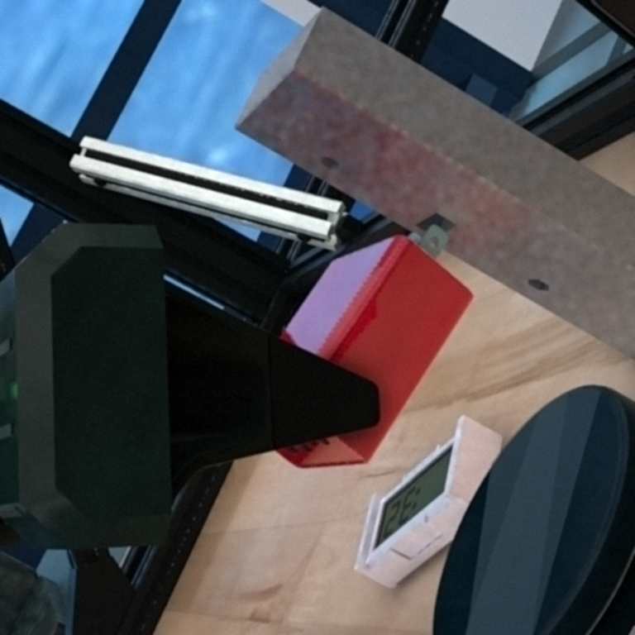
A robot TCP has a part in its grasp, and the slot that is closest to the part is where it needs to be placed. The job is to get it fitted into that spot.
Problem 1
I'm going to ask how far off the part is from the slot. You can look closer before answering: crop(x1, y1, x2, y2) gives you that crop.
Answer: crop(270, 160, 500, 390)
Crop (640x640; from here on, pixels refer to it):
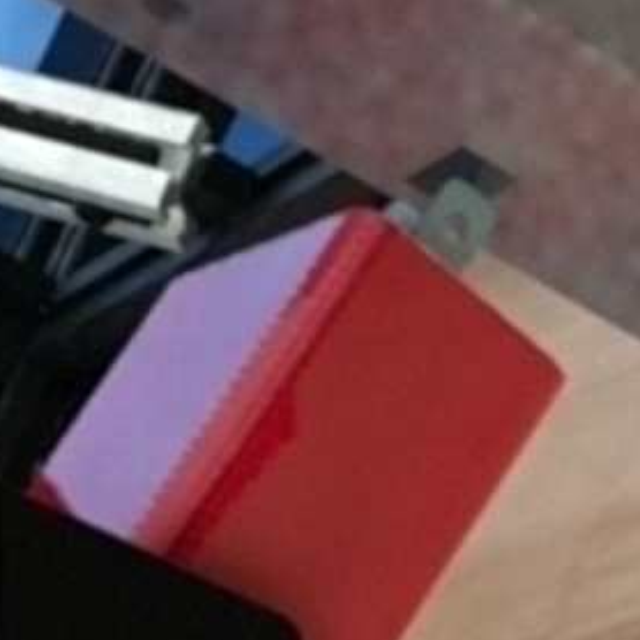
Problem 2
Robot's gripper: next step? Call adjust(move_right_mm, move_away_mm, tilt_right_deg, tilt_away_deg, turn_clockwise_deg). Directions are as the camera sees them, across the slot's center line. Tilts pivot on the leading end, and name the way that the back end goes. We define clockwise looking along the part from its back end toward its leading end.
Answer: adjust(0.5, 0.0, 9, 2, -4)
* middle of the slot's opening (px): (461, 180)
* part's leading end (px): (445, 205)
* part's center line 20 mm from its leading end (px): (342, 359)
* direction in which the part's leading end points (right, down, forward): [0.53, -0.78, 0.34]
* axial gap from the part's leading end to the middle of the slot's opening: 3.2 mm
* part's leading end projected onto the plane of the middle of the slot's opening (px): (457, 178)
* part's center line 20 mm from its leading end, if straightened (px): (369, 377)
